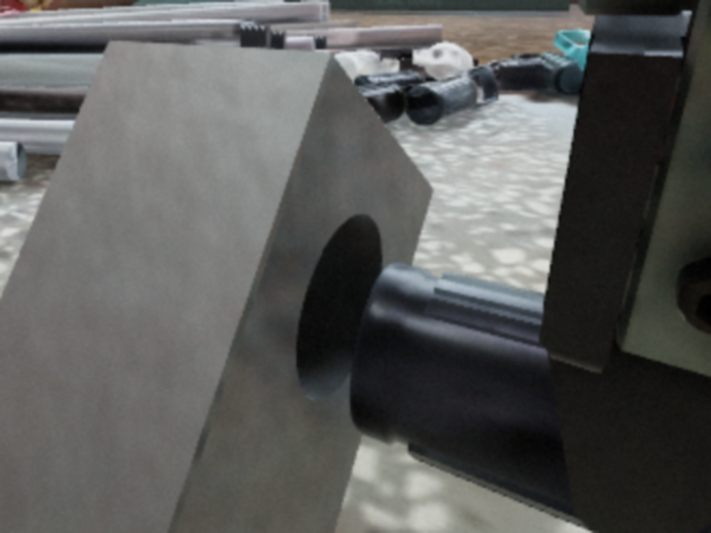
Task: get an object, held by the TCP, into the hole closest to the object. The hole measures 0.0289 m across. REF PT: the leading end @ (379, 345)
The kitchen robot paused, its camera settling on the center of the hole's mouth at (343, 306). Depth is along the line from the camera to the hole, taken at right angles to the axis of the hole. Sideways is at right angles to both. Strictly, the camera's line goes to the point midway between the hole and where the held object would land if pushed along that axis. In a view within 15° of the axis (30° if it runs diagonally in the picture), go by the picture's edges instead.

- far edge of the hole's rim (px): (373, 318)
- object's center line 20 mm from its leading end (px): (523, 390)
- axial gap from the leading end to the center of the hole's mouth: 3 mm
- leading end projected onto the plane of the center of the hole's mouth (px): (360, 337)

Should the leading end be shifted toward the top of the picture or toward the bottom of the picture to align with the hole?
up

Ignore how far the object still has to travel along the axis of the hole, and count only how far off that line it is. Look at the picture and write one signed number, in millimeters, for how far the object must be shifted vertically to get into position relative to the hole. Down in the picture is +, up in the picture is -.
-4 mm

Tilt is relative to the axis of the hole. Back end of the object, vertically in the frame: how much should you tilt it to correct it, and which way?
4.0°, down

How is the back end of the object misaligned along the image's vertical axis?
Tilted up

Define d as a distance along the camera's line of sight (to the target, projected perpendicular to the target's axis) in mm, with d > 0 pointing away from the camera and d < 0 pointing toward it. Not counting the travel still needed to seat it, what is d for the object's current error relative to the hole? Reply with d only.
11

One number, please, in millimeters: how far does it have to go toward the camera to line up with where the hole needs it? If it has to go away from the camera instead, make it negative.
+11 mm

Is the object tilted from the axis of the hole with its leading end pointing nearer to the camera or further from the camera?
nearer

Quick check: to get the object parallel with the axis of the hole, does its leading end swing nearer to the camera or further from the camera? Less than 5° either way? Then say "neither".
neither
